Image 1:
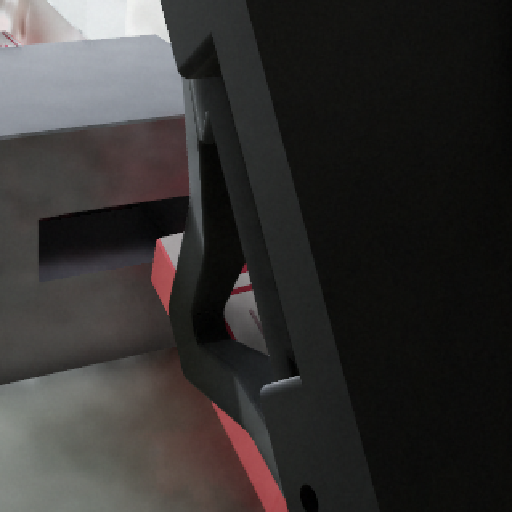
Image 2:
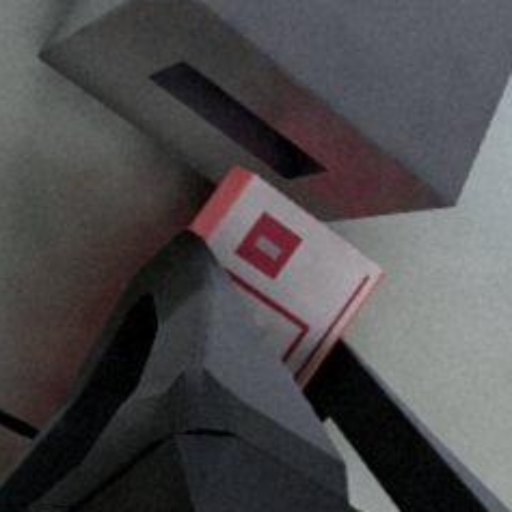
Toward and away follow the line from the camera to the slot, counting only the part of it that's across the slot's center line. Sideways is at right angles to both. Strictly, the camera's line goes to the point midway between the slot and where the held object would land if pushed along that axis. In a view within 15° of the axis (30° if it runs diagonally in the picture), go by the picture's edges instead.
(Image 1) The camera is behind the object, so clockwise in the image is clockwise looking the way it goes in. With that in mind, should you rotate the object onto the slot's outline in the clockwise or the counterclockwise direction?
Rotate it in the clockwise direction.
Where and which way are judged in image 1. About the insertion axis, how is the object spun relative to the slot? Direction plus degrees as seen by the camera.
CCW 7°
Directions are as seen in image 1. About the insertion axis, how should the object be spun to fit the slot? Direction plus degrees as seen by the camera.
CW 7°
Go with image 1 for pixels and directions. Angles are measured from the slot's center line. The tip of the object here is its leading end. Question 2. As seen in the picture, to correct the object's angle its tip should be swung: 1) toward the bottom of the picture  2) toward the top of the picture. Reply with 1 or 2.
1
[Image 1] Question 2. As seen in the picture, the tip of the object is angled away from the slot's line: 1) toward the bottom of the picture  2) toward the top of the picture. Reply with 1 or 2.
2
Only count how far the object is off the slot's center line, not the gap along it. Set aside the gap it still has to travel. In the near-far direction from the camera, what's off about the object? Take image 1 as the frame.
It's too far from the camera.
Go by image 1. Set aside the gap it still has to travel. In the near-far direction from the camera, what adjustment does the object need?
Move it nearer the camera.
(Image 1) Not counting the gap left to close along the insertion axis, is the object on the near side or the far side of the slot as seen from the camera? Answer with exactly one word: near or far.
far
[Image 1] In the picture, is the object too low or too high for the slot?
It's too high in the picture.
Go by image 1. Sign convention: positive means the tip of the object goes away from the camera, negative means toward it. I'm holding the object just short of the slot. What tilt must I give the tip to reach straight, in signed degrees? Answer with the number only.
14
